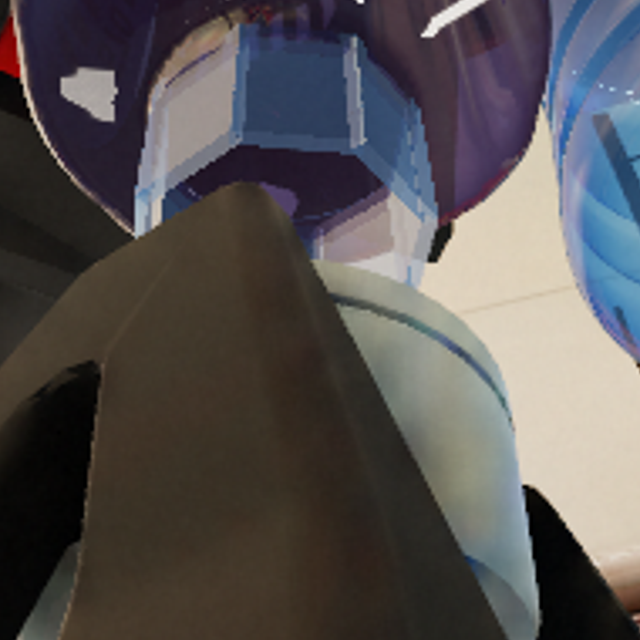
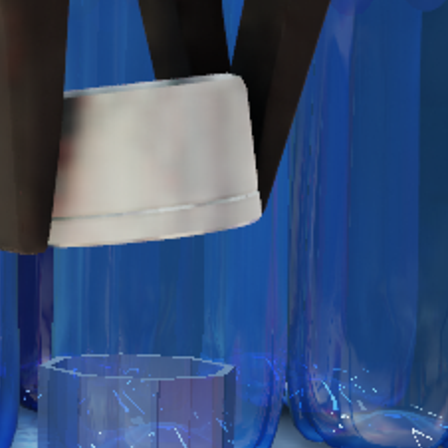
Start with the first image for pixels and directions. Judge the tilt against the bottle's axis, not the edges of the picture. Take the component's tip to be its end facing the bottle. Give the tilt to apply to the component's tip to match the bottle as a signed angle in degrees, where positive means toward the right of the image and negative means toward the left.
-2.6°
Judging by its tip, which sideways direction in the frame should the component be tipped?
Left
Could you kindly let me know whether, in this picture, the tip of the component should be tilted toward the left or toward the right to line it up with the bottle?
The tip should be tilted toward the left.
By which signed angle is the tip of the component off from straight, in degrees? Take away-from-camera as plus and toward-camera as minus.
+6.9°
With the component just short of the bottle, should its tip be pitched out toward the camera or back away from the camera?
Out toward the camera
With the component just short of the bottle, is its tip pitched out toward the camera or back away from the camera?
Back away from the camera
